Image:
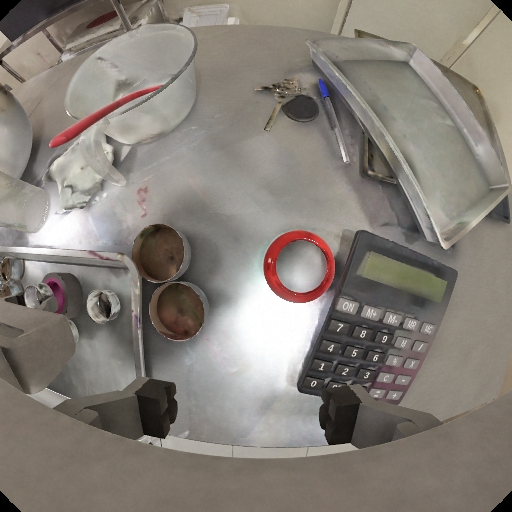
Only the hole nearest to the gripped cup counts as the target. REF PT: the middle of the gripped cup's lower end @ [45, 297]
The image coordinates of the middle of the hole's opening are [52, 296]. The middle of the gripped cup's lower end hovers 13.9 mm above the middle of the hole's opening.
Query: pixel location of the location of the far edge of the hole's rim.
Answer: [44, 297]
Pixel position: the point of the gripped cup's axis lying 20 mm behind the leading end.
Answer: [35, 301]
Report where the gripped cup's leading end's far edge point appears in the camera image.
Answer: [37, 298]
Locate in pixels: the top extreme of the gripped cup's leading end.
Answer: [42, 282]
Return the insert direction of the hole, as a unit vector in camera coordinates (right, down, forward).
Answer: [0.00, 0.07, 1.00]
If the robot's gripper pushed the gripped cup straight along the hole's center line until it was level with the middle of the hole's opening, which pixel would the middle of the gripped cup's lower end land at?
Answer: [52, 296]
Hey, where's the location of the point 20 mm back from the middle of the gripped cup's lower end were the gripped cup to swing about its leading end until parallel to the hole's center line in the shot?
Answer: [34, 298]
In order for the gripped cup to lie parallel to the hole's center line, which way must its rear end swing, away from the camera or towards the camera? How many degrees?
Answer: Away, 2 degrees
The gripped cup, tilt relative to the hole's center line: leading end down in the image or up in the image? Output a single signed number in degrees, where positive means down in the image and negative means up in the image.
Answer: -11
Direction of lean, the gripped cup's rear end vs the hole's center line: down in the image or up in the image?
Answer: Down
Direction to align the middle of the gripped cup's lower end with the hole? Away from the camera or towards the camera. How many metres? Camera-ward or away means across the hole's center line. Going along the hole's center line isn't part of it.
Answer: Unclear from this view: somewhere between 0.0070 m towards and 0.0030 m away. A closer look or another angle would help.
